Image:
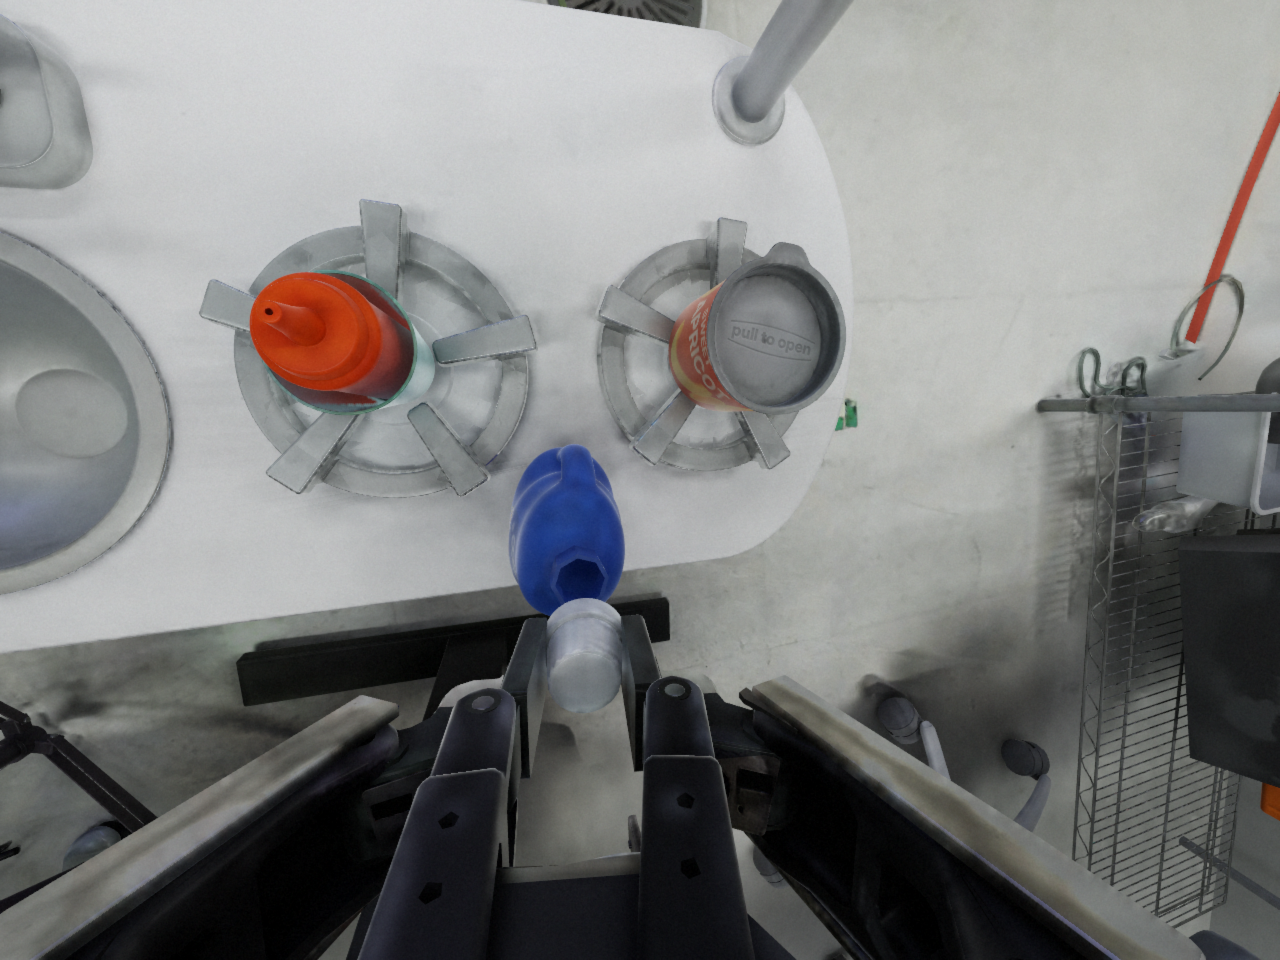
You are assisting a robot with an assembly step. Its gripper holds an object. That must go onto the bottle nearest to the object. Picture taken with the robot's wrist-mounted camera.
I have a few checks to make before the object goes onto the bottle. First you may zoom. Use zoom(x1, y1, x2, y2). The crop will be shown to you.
zoom(490, 530, 680, 720)
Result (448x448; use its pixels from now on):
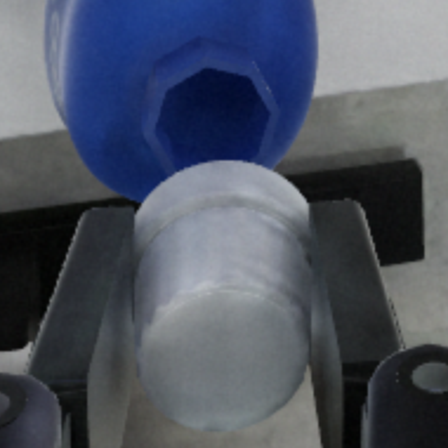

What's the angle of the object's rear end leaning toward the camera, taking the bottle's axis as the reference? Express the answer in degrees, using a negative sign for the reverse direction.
-2

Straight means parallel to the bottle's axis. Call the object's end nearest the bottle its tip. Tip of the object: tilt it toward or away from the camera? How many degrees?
Away, 2°
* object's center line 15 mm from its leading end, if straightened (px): x=239, y=304
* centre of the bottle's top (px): x=213, y=123
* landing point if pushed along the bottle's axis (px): x=210, y=195
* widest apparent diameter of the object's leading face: 191 px
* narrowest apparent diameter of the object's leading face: 169 px

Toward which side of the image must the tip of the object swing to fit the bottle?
Left
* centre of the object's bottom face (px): x=223, y=245
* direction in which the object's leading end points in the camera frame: [-0.11, -0.21, 0.97]

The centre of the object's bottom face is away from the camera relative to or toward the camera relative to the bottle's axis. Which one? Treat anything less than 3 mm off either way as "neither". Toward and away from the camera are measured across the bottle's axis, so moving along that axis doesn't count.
away

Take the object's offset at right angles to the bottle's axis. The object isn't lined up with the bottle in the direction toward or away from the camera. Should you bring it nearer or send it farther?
Nearer
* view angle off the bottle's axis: 21°
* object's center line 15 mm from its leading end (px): x=223, y=313
